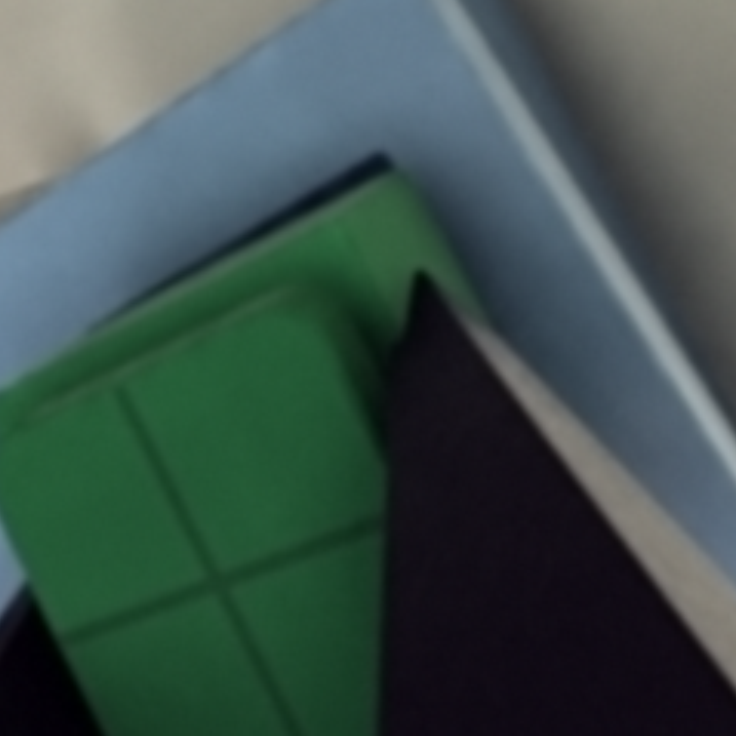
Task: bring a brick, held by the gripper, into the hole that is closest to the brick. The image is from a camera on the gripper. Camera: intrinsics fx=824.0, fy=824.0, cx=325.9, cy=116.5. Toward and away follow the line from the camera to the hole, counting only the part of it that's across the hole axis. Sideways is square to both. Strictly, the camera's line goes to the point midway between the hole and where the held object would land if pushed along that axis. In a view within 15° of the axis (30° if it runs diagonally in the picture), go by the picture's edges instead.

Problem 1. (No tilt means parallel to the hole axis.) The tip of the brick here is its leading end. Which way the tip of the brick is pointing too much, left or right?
It points too much to the right.

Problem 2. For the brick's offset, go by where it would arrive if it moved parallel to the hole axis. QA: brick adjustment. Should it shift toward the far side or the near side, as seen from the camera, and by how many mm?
Far side, 1.7 mm

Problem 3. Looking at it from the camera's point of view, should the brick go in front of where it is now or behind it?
behind

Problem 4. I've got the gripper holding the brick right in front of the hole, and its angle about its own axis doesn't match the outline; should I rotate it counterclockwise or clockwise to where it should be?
Rotate it 3° counterclockwise.

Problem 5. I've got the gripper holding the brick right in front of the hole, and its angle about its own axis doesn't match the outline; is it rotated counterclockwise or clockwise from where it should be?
It's rotated 3° clockwise from where it should be.
